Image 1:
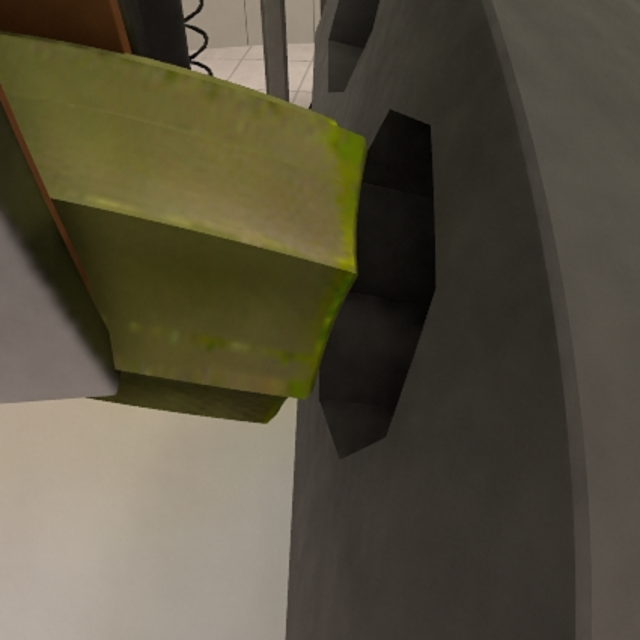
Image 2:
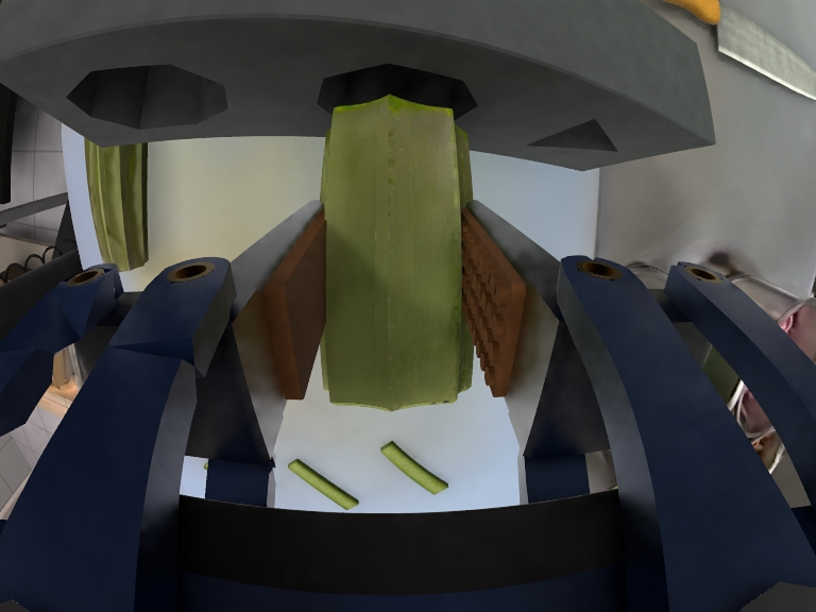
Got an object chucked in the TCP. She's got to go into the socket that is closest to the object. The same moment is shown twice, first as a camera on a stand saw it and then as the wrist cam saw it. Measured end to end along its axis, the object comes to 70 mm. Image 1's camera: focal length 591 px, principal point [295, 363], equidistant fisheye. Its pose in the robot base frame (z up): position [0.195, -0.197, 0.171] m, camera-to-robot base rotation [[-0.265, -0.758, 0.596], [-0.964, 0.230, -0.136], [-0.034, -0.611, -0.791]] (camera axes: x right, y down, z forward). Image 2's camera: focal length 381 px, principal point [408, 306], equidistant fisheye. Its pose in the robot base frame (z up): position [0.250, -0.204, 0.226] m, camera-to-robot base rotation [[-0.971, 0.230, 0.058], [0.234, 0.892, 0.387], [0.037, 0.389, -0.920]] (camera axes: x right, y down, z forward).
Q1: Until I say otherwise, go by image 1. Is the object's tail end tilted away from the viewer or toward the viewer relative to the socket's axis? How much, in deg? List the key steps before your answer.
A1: If it were straight, the object would be seen about 79° from end-on
It's seen about 74° from end-on
Its tail end leans 79 - 74 = 5° toward the viewer, so its leading end points away from the viewer
=> Toward, 5°

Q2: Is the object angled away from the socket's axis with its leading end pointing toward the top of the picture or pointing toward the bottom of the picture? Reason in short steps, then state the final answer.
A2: Leading end at [307, 269]
20 mm back along its center line: [151, 231]
If it were straight, that would be at [148, 245]
The difference has a component of 14.1 px toward the top of the picture
At about 8.24 px/mm, that's 14.1 / 8.24 = 1.7 mm
Its tail end leans asin(1.7 / 20) = 5° that way, so its leading end points toward the bottom of the picture
=> Down

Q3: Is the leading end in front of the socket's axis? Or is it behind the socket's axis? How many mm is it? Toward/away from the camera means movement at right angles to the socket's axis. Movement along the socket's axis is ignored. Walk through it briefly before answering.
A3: Image 1: leading end at [307, 269], socket at [364, 280]
Image 2: leading end at [393, 128], socket at [393, 102]
Let g be the gap along the axis, d the offset away from image 1's camera, and s the offset downward in image 1
s ≈ 0.0 mm
In image 1 it looks 7.4 mm out along the axis: 0.96 g + 0.29 d = 7.4
In image 2 it looks 0.0 mm across the axis (right is positive): -0.74 d + 0.67 s = 0.0
Solving: g = 7.7 mm, d = 0.0 mm
=> 0.0 mm
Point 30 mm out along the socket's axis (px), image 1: [130, 243]
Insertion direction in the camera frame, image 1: [0.97, 0.13, 0.20]
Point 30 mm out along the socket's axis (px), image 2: [392, 207]
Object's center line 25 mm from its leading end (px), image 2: [393, 215]
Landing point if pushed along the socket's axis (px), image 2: [393, 102]
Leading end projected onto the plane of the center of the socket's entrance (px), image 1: [364, 279]

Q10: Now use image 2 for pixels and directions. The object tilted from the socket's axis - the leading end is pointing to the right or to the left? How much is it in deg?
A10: 0°
